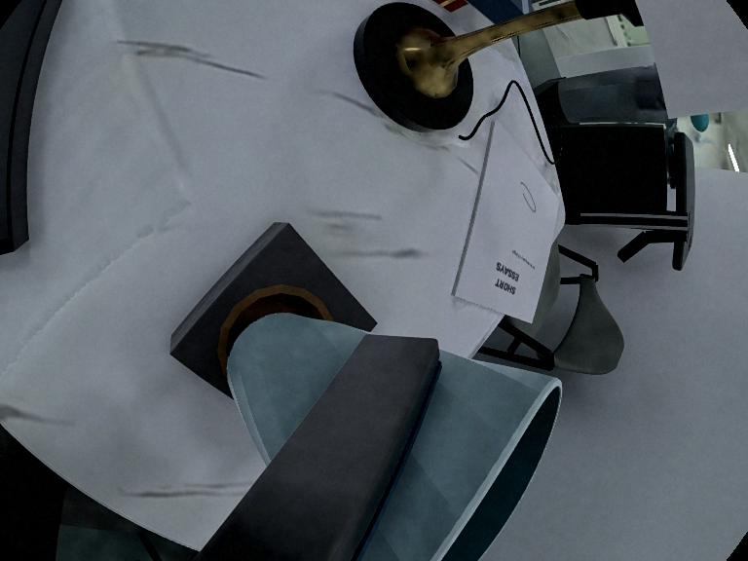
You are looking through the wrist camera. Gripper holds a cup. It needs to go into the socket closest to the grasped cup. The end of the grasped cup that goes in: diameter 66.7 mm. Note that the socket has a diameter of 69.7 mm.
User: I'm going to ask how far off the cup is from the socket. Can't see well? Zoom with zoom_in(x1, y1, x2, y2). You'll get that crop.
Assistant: zoom_in(170, 121, 610, 561)
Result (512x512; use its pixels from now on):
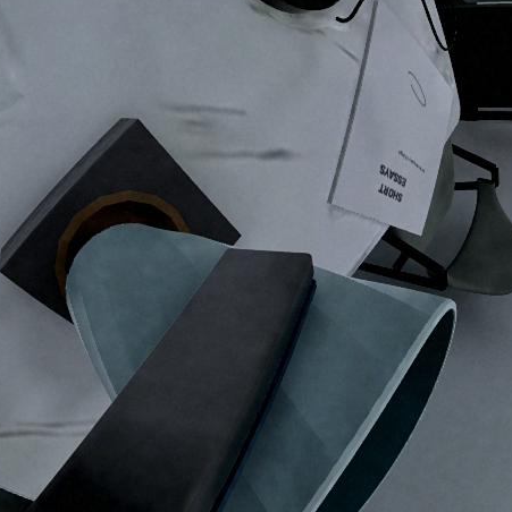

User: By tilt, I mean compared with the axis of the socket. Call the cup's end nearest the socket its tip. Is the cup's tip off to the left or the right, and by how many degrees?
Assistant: The left, 10°

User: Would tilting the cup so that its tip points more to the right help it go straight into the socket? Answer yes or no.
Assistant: yes

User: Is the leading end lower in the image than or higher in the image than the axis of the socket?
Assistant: higher

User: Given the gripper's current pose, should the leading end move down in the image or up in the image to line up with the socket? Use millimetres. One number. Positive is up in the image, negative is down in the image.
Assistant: -3.5
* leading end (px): (125, 284)
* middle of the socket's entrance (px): (127, 263)
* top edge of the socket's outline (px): (121, 201)
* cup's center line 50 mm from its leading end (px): (190, 335)
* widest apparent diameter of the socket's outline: 125 px
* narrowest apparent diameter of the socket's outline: 112 px
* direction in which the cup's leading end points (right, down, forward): [-0.69, -0.16, 0.71]
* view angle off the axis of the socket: 28°
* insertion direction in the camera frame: [-0.56, -0.18, 0.81]
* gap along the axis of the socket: 30.1 mm
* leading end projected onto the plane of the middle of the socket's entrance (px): (108, 260)
